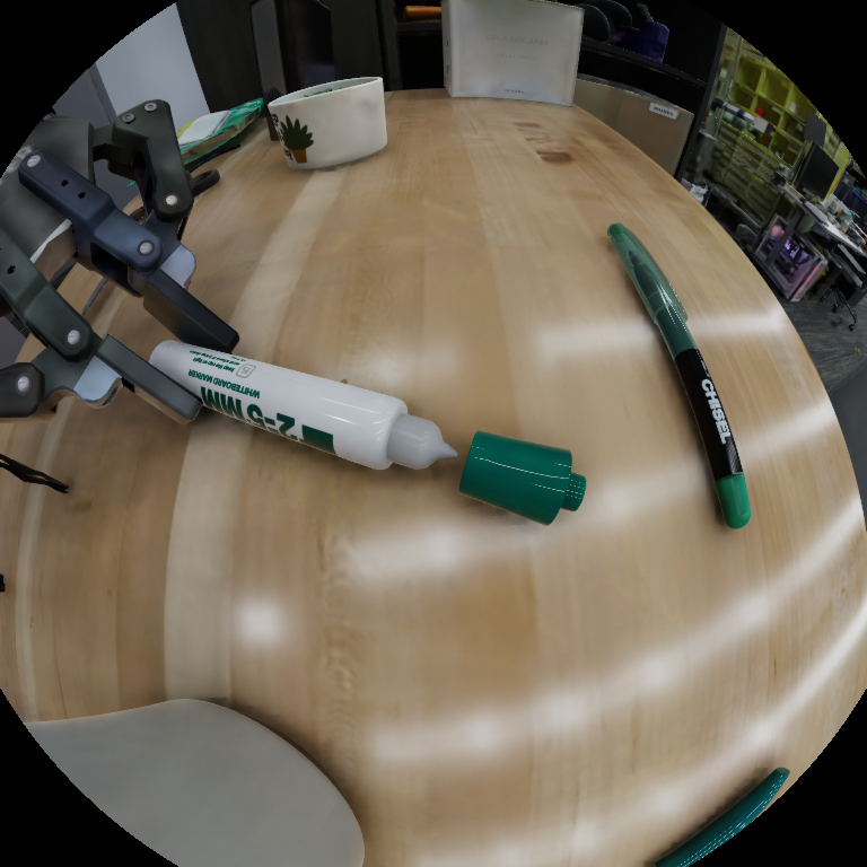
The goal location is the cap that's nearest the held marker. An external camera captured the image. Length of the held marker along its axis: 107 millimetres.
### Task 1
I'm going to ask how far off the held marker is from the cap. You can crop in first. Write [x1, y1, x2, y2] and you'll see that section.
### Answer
[260, 310, 530, 580]
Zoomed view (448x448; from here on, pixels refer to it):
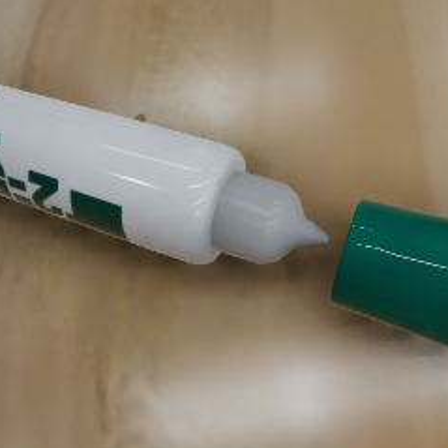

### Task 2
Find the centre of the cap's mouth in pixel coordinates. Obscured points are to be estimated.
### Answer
(346, 250)

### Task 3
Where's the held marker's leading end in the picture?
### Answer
(328, 240)

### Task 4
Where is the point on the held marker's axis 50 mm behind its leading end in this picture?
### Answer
(31, 149)

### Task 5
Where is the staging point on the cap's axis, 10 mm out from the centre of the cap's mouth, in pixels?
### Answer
(277, 230)

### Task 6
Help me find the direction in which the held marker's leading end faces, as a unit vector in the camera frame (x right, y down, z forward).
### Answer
[0.95, 0.28, -0.17]

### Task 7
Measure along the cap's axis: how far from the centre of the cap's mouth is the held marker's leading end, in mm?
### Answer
2.7 mm

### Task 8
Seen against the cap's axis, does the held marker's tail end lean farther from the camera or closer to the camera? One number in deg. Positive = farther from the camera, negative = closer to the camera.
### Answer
-0.3

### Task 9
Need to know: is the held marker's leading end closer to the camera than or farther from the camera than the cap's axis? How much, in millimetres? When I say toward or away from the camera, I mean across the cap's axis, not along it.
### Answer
Can't tell exactly from this view: somewhere between 3.0 mm closer and 16.0 mm farther. I'd look again from closer, or from another side.

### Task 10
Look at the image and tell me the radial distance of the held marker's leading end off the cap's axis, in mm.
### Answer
1.1 mm
